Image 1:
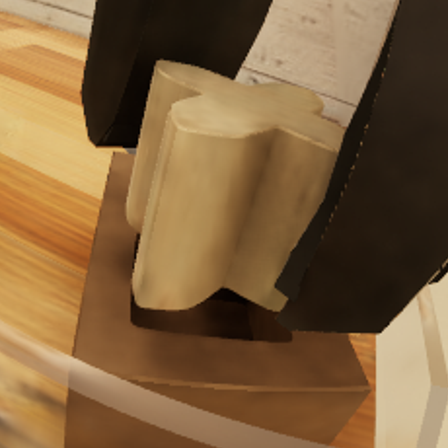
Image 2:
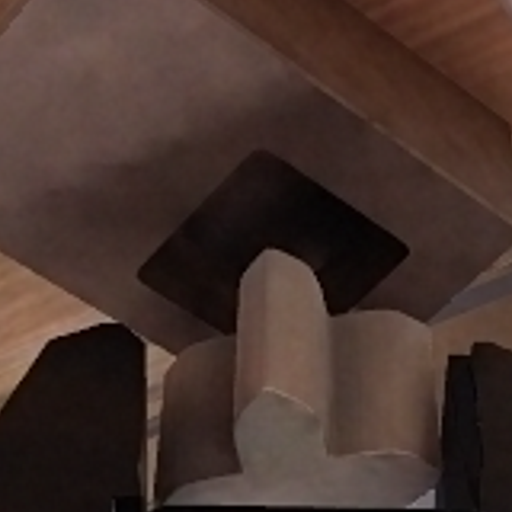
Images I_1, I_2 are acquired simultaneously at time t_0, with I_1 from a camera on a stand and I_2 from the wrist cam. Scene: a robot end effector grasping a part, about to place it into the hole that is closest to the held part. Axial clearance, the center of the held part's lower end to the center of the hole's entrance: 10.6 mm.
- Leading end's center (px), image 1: (212, 255)
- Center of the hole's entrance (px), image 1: (208, 284)
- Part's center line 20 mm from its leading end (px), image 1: (250, 134)
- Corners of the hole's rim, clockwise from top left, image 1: (136, 230), (266, 250), (295, 343), (129, 326)
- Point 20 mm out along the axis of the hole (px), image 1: (241, 185)
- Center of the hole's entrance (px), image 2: (272, 263)
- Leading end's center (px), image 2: (296, 352)
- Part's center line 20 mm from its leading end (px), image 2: (295, 469)
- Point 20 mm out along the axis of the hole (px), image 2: (270, 368)
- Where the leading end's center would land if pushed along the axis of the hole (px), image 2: (296, 298)
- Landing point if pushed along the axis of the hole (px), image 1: (196, 306)
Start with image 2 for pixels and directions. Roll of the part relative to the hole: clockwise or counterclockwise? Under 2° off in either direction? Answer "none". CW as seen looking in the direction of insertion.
Counterclockwise
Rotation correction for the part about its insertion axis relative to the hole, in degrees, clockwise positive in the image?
+7
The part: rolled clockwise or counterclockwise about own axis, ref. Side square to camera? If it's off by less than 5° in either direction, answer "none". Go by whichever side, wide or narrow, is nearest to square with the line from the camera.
Clockwise
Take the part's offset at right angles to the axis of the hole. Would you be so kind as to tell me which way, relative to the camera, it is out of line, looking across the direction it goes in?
Away from the camera
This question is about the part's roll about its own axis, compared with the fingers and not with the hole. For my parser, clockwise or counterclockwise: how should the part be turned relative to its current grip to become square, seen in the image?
counterclockwise
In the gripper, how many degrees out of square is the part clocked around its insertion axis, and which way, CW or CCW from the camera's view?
31° CW
